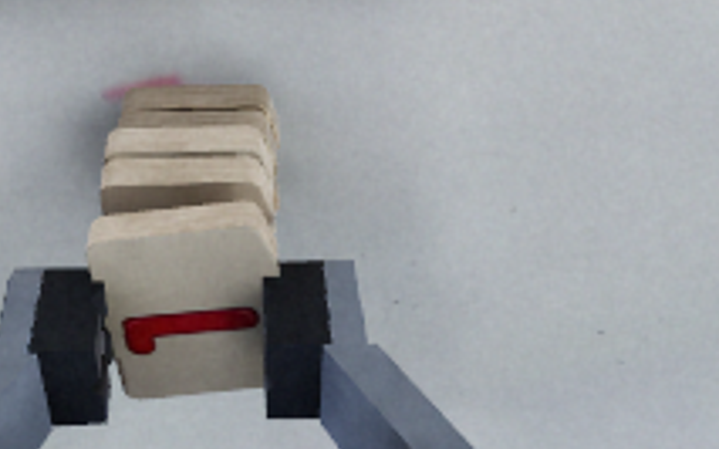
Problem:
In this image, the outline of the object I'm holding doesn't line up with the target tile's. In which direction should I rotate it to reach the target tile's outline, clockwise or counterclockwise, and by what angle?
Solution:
Clockwise, 6°.

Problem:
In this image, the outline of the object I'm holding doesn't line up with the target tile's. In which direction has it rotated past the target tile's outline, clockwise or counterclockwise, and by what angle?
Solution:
Counterclockwise, 6°.

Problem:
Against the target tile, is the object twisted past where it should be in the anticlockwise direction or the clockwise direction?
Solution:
anticlockwise

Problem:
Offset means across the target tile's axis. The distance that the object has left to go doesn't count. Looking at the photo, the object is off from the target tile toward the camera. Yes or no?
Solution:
Yes

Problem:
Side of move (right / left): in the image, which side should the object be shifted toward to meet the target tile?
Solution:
Left

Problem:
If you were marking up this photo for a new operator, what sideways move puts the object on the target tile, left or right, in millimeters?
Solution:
Left, 1 mm

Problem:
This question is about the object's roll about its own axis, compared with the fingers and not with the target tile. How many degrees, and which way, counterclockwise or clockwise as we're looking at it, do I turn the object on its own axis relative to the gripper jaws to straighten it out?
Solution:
6 degrees clockwise

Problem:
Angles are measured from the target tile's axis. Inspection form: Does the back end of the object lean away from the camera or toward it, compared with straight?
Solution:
The back end leans 8° toward the camera.
